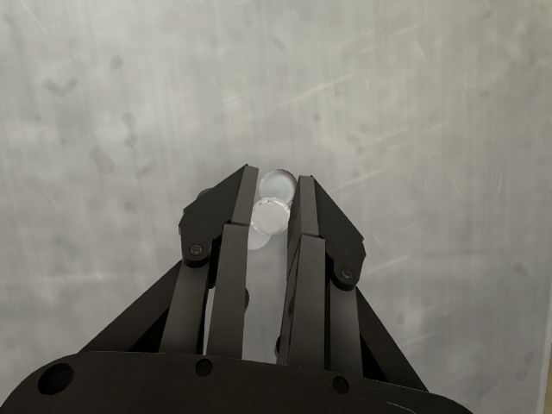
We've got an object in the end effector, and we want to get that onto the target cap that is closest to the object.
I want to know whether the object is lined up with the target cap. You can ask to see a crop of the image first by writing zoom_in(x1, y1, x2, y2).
zoom_in(230, 170, 370, 310)
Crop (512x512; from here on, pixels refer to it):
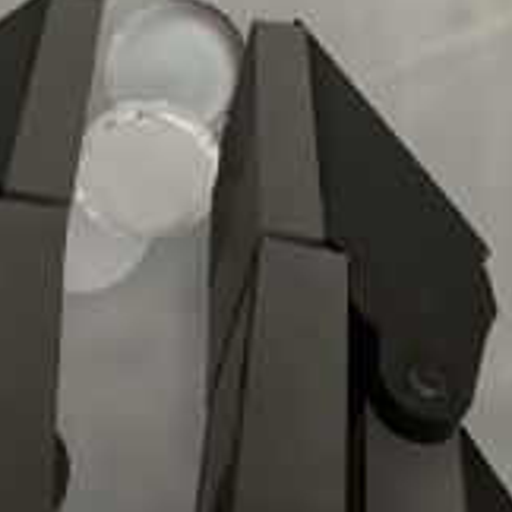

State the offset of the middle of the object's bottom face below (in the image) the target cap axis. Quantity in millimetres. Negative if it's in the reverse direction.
12

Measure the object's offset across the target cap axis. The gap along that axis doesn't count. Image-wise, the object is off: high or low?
Low

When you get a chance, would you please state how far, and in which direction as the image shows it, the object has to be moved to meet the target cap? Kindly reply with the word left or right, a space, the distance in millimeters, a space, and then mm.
right 4 mm

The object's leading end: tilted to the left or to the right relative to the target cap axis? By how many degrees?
Can't tell exactly from this view: probably between 9° left and 27° right. A closer look or another angle would help.

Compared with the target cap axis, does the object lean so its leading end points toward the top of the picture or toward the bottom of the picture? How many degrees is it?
Unclear from this view: probably between 44° up and 9° up. I'd look again from closer, or from another side.
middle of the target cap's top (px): (177, 70)
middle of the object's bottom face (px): (147, 168)
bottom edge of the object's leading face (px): (147, 232)
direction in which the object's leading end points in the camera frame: [-0.04, -0.42, 0.91]
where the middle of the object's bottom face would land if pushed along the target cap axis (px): (146, 163)
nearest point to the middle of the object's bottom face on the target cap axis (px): (179, 73)
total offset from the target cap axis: 13 mm
